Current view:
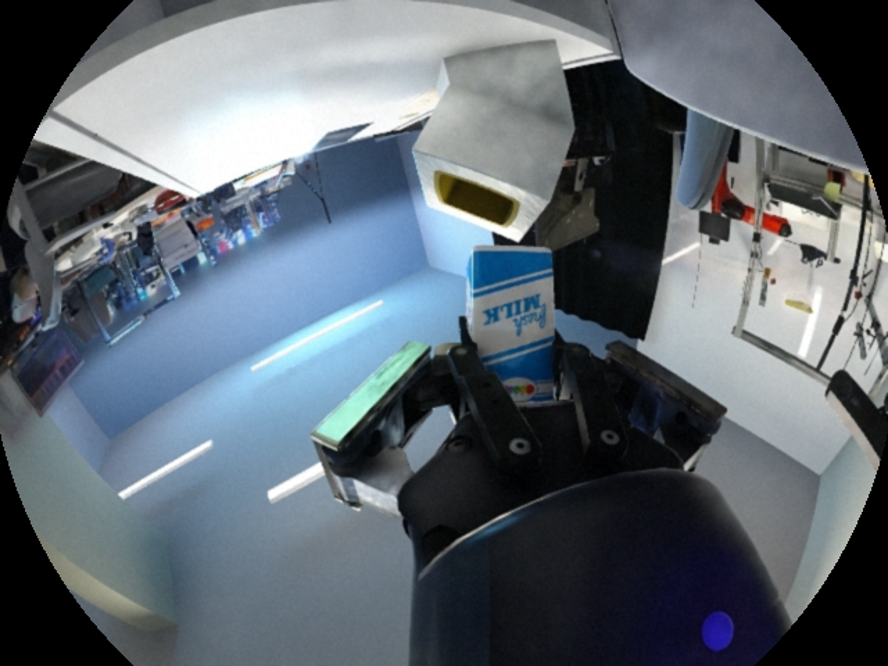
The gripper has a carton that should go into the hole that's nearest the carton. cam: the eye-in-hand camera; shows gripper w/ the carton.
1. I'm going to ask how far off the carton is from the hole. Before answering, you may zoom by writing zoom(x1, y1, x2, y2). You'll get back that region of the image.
zoom(360, 60, 730, 430)
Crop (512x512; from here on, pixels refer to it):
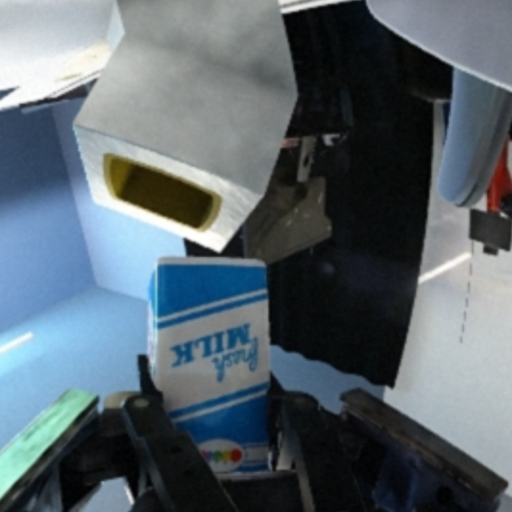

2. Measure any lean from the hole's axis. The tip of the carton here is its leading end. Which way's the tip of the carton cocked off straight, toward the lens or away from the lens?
Away

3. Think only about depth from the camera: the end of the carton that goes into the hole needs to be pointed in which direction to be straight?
Toward the camera

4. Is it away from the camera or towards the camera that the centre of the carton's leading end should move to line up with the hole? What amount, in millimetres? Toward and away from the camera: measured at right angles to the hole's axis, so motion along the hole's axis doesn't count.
away, 3 mm

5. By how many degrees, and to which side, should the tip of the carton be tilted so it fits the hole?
23° to the right

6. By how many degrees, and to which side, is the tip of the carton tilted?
23° to the left

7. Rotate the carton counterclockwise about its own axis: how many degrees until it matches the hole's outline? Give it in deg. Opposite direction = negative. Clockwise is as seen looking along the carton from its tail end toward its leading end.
2

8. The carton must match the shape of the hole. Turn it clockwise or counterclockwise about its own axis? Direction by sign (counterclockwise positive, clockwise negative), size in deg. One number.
2

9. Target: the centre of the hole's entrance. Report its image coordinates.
(159, 196)

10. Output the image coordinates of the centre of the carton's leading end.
(201, 270)

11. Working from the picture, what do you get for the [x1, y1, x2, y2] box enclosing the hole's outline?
[106, 153, 219, 232]

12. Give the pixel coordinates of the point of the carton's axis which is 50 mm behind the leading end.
(204, 403)

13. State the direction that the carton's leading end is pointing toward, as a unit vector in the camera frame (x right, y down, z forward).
[0.00, -1.00, 0.01]

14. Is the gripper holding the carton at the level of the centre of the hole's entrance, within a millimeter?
no

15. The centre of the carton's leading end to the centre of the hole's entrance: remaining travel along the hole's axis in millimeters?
23 mm
